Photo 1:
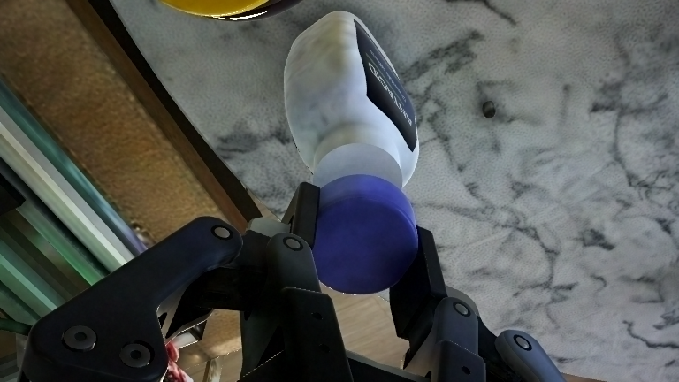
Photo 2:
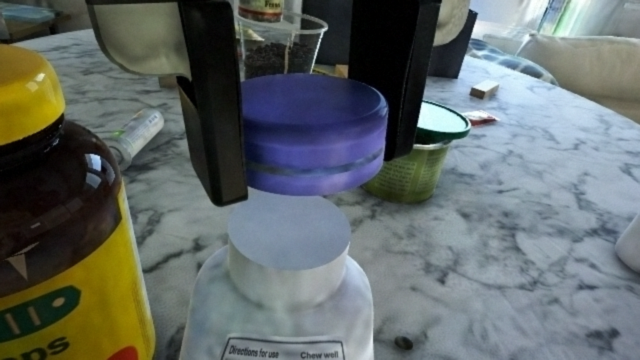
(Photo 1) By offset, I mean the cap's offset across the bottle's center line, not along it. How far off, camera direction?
1.8 mm too far from the camera.
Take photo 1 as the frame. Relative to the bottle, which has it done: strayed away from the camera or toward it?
away
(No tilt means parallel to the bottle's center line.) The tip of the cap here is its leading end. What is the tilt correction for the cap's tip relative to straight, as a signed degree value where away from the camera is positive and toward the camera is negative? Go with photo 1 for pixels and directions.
-6°
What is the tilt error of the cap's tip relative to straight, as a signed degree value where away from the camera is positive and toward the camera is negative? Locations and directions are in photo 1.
+6°
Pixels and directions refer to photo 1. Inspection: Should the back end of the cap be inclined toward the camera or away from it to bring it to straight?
The back end should be inclined 6° away from the camera.
